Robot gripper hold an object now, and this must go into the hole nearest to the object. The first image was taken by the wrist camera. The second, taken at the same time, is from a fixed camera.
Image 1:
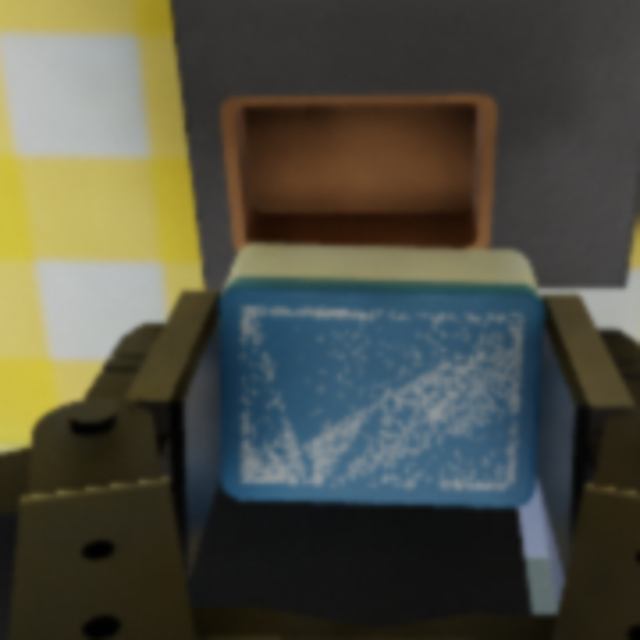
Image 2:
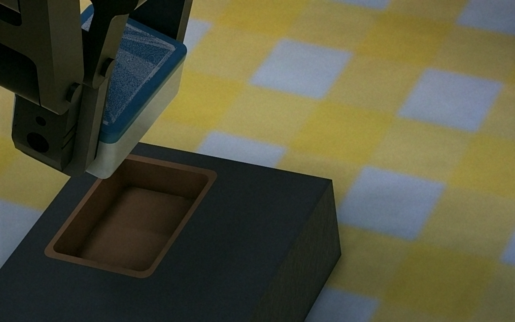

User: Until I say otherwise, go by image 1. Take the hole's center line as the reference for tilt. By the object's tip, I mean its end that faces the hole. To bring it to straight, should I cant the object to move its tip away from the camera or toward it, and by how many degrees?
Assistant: Tip toward the camera, 19°
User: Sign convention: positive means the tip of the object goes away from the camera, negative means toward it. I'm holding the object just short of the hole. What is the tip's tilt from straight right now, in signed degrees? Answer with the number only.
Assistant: 19
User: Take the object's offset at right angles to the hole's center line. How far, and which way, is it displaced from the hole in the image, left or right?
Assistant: 3.6 mm right
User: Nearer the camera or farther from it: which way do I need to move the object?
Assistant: Nearer the camera.
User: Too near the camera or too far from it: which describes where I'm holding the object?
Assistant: Too far from it.
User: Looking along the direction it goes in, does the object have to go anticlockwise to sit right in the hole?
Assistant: Yes
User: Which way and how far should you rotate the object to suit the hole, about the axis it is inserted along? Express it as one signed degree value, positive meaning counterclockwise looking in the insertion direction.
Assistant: +2°
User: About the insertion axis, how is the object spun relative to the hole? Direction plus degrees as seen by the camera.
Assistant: CW 2°
